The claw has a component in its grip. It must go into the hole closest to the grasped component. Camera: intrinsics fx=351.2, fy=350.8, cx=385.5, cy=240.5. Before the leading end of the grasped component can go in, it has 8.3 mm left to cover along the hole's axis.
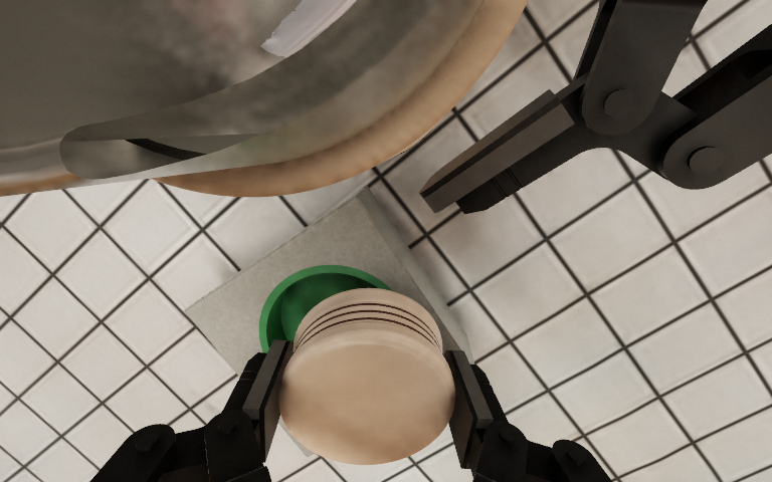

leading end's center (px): [368, 351]
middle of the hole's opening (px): [335, 339]
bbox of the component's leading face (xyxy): [294, 287, 441, 405]
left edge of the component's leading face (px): [295, 335]
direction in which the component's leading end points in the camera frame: [-0.04, -0.39, 0.92]
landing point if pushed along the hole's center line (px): [370, 341]
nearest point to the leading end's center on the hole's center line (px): [331, 349]
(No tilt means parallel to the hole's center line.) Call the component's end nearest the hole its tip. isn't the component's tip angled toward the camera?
yes
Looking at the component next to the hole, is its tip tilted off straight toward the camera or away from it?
Its tip is tilted off toward the camera.
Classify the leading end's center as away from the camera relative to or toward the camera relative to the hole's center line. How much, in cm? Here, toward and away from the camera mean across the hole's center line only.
toward, 0.51 cm
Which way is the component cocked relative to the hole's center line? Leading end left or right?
left
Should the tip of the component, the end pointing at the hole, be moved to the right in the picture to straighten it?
Yes
